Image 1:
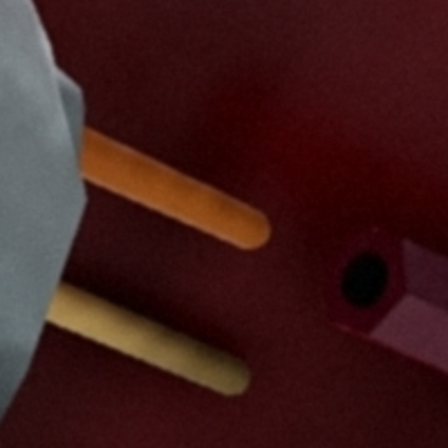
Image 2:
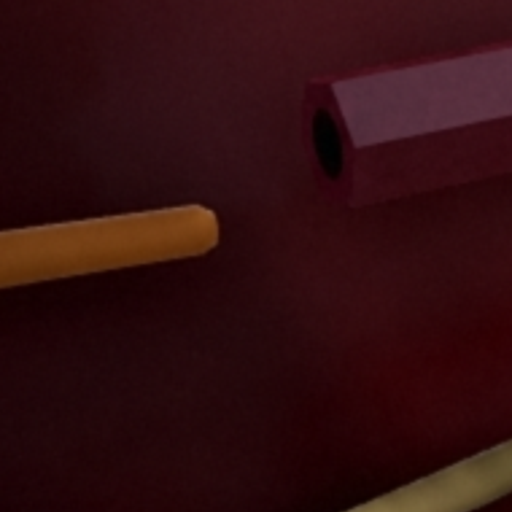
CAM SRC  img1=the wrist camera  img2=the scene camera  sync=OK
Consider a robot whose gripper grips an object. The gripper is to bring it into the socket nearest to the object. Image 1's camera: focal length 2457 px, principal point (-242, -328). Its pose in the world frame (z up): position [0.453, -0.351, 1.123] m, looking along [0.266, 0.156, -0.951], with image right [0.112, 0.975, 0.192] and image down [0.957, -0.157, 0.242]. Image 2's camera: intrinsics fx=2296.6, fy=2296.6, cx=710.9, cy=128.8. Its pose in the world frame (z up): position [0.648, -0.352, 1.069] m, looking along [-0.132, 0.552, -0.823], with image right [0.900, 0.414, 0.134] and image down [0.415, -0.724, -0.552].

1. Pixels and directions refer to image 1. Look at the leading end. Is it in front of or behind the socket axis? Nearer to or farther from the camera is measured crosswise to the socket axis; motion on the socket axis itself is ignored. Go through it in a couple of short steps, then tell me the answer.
Image 1: leading end at (258, 232), socket at (364, 279)
Image 2: leading end at (211, 227), socket at (327, 143)
Let g be the gap along the axis, d the offset away from image 1's camera, and s the offset downward in image 1
s ≈ 0.2 mm
In image 1 it looks 11.9 mm out along the axis: 0.69 g + 0.72 d = 11.9
In image 2 it looks 5.0 mm across the axis (down is positive): 0.74 d + 0.67 s = 5.0
Solving: g = 10.4 mm, d = 6.6 mm
Answer: Behind
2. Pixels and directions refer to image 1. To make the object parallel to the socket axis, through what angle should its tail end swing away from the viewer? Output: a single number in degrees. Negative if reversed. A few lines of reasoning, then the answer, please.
If it were straight, the object would be seen about 46° from end-on
It's seen about 41° from end-on
Its tail end leans 46 - 41 = 5° toward the viewer, so its leading end points away from the viewer
Answer: 5
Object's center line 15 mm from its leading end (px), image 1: (169, 191)
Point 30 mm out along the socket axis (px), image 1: (168, 189)
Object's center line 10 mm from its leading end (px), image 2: (98, 244)
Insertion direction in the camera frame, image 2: [0.84, -0.19, 0.50]
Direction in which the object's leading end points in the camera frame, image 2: [0.82, -0.12, 0.55]
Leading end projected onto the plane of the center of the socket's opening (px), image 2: (322, 203)
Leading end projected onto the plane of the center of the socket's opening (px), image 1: (322, 261)
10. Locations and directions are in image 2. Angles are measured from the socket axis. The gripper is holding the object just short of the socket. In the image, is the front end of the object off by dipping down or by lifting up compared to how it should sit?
down
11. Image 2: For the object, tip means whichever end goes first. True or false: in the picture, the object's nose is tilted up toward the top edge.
False
